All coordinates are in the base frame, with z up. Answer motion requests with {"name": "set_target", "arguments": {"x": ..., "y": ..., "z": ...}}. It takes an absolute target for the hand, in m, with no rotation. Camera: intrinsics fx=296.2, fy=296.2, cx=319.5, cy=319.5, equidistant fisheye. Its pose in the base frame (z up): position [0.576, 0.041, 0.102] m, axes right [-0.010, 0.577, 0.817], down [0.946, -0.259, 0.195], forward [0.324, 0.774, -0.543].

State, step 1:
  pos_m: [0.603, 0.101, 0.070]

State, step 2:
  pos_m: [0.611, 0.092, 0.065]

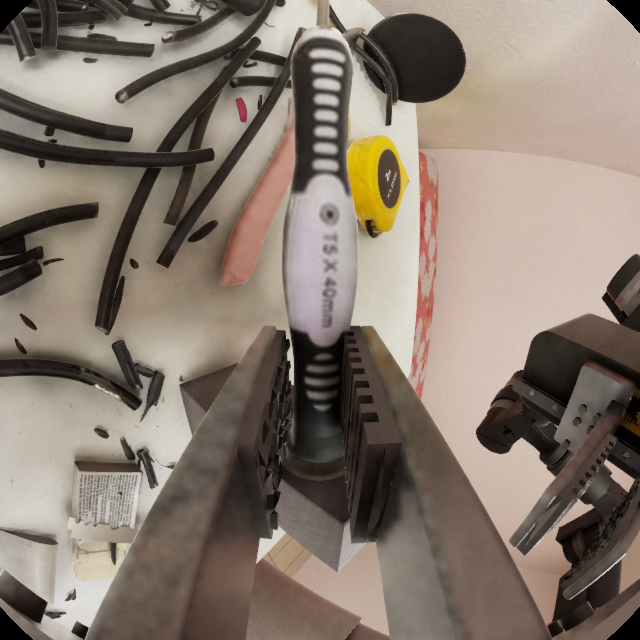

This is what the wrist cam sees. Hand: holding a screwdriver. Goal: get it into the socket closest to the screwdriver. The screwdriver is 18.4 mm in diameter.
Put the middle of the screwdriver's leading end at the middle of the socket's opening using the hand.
{"name": "set_target", "arguments": {"x": 0.616, "y": 0.094, "z": 0.064}}
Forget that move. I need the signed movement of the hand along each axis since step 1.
[0.008, -0.009, -0.005]
